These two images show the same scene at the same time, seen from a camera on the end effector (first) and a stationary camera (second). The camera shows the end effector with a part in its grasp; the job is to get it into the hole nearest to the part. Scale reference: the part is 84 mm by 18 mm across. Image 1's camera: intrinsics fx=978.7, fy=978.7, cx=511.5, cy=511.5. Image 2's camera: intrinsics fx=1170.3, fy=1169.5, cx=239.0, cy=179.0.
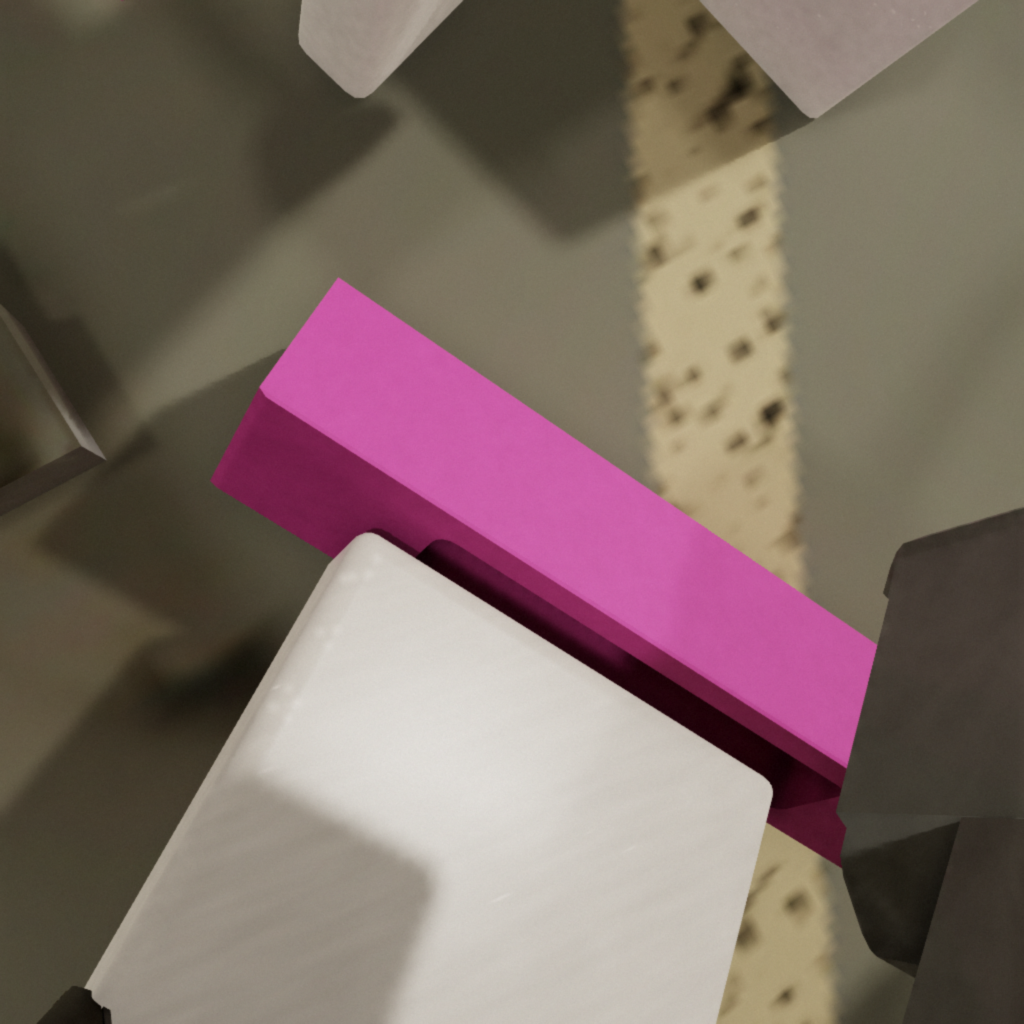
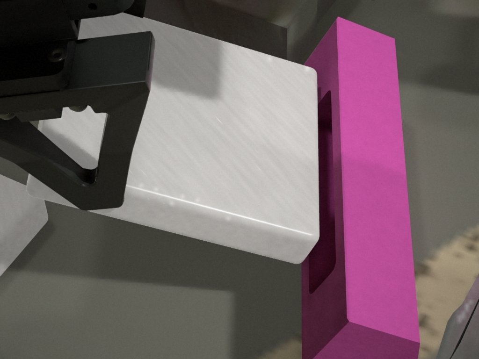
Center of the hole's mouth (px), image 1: (624, 686)
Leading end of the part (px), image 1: (560, 670)
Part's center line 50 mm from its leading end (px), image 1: (440, 971)
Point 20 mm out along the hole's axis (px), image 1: (591, 792)
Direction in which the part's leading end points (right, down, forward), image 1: [0.37, -0.78, 0.51]
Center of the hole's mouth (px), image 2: (320, 186)
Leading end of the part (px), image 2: (310, 162)
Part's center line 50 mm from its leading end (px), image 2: (181, 126)
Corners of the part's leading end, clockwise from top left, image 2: (319, 68), (321, 239), (301, 267), (301, 97)
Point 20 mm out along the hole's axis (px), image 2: (270, 169)
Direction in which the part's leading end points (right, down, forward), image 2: [0.93, 0.25, 0.25]
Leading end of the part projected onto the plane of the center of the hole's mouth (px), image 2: (318, 165)
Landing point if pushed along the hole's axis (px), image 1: (565, 655)
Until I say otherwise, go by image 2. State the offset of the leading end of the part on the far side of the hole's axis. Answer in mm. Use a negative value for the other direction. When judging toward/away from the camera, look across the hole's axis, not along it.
9.2
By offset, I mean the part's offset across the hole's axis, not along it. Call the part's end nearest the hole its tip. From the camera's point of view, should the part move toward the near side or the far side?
Toward the near side.
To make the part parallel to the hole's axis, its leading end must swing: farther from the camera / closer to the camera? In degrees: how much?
Farther, 3 deg
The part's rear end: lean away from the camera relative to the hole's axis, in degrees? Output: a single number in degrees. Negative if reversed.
3
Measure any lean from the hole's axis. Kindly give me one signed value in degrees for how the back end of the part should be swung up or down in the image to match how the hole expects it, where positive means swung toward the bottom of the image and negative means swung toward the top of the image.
-3°
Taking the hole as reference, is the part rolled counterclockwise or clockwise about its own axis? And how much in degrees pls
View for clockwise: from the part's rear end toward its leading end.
Clockwise, 1 deg
